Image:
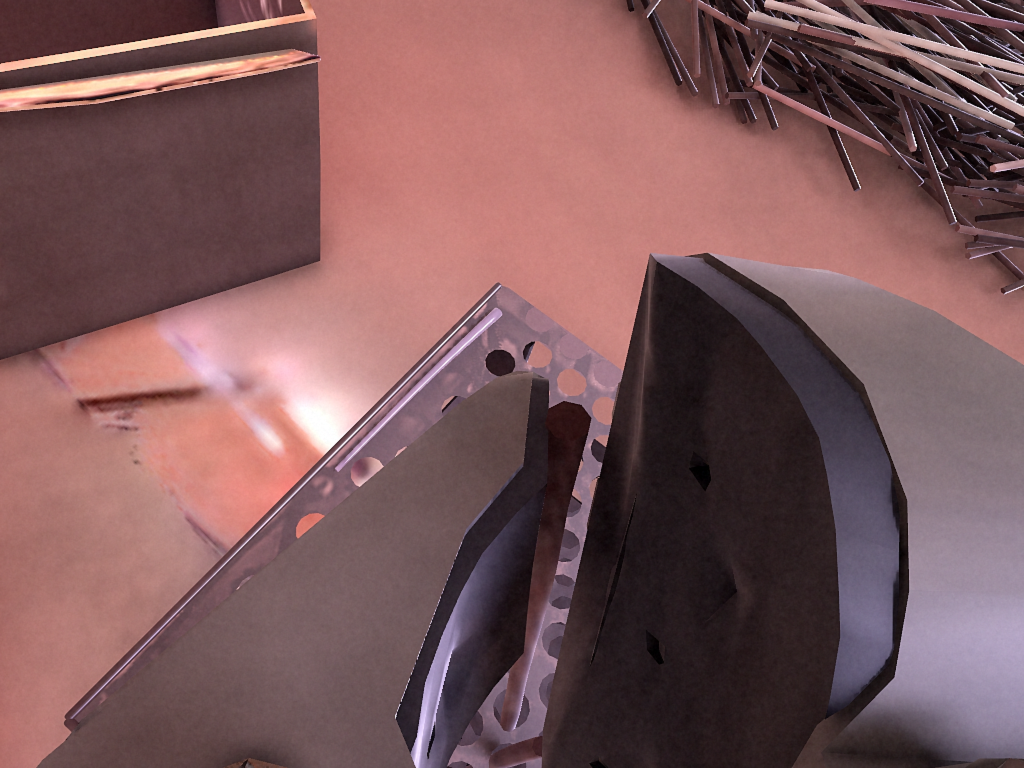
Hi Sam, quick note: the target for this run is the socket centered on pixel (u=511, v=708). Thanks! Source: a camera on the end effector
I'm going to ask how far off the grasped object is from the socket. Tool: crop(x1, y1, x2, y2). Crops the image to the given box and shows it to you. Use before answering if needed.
crop(460, 648, 580, 768)
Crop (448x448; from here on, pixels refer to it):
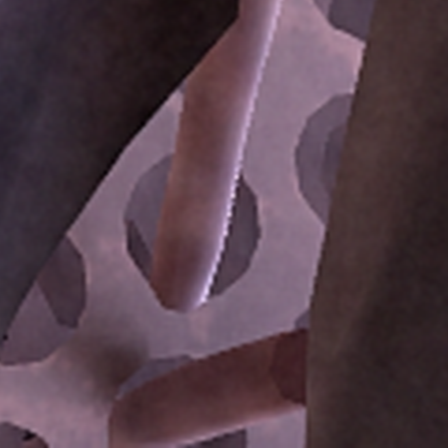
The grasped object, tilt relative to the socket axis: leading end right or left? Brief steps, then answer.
Leading end at (180, 280)
30 mm back along its center line: (206, 149)
If it were straight, that would be at (289, 237)
The difference has a component of 79.9 px left
At about 21.77 px/mm, that's 79.9 / 21.77 = 3.7 mm
Its tail end leans asin(3.7 / 30) = 7° that way, so its leading end points right
Answer: right
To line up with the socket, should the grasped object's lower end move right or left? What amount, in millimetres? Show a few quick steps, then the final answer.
Leading end at (180, 280), socket at (193, 225)
Gap along the axis ≈ 11.4 mm
Pushed straight in, it lands at (148, 293)
Its miss has a component of 45.0 px left
Scale that way ≈ 17.15 px/mm
Offset = 45.0 / 17.15 = 2.6 mm
Answer: right, 2.6 mm
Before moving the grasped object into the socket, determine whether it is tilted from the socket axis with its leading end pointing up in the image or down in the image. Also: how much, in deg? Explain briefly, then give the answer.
Leading end at (180, 280)
30 mm back along its center line: (206, 149)
If it were straight, that would be at (289, 237)
The difference has a component of 87.6 px up in the image
At about 23.73 px/mm, that's 87.6 / 23.73 = 3.7 mm
Its tail end leans asin(3.7 / 30) = 7° that way, so its leading end points down in the image
Answer: down, 7 deg
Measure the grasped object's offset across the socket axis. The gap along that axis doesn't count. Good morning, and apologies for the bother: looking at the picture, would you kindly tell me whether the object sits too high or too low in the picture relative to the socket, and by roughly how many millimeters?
Too low, by 3.7 mm
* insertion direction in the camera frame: [-0.17, 0.44, 0.88]
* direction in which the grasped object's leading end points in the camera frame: [-0.04, 0.55, 0.83]
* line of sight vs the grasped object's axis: 11 deg
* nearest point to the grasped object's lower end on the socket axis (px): (228, 208)
